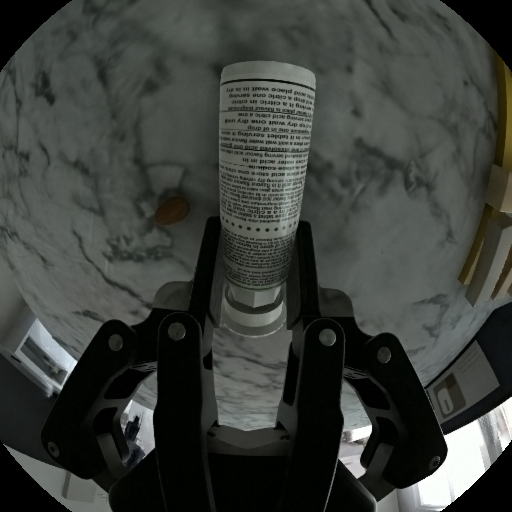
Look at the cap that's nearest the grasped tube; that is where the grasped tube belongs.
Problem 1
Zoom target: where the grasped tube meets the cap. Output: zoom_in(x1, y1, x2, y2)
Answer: zoom_in(70, 100, 380, 410)
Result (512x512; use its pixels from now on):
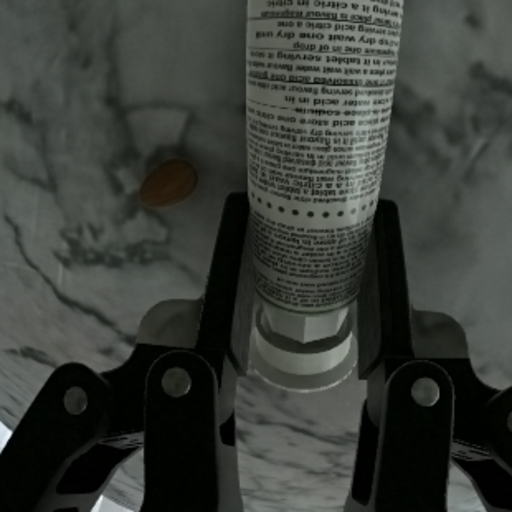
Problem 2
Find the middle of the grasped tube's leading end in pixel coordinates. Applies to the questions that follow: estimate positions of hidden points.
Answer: (305, 311)
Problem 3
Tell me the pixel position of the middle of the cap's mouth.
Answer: (304, 318)
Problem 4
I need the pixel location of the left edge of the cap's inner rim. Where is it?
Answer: (261, 315)
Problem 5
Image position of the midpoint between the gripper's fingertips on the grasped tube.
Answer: (311, 216)
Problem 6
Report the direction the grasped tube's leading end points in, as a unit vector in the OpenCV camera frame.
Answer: [-0.05, 0.81, 0.59]
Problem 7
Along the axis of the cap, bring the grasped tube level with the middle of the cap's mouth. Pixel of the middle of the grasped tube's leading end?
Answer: (304, 322)
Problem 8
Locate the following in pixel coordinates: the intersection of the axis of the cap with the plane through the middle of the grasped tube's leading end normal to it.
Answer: (304, 307)
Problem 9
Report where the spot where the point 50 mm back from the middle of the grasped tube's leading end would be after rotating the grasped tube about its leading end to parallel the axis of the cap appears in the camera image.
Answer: (315, 131)
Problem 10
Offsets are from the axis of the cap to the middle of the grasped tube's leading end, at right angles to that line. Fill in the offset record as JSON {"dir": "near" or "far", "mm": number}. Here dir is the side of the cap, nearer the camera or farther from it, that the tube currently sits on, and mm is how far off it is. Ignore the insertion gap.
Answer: {"dir": "near", "mm": 2}
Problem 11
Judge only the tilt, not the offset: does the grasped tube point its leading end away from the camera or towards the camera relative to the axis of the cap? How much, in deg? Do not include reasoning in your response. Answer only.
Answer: away, 4°
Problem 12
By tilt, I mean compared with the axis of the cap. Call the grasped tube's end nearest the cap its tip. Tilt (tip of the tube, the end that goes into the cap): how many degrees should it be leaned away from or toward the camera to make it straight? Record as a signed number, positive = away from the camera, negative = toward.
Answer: -4°
